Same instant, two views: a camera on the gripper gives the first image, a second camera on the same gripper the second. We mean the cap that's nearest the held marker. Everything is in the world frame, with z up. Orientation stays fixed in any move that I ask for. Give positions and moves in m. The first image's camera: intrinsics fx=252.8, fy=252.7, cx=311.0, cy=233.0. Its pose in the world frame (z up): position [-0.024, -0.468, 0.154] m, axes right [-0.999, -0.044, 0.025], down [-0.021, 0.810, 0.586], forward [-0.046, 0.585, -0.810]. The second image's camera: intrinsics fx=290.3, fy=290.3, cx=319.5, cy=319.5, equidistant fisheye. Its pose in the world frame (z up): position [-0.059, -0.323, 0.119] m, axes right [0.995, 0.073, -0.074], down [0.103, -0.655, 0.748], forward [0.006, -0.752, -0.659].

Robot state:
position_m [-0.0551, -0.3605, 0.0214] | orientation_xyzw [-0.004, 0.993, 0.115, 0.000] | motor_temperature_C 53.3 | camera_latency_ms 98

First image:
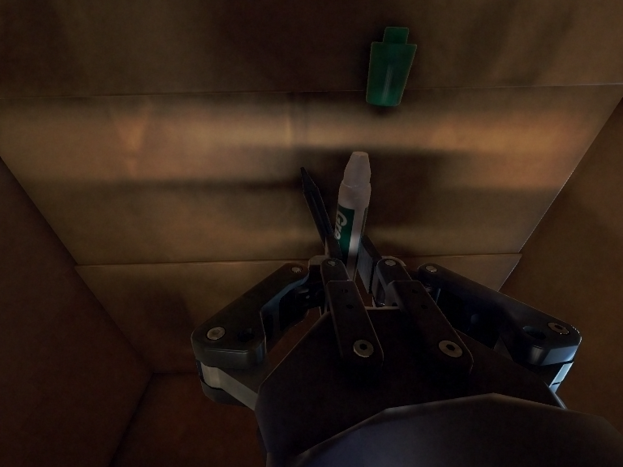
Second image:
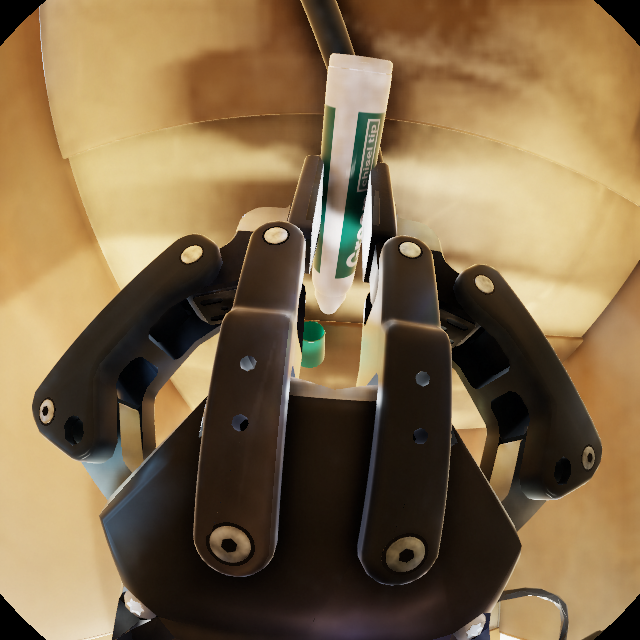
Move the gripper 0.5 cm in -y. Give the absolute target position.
[-0.0551, -0.3655, 0.0214]

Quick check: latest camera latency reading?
98 ms
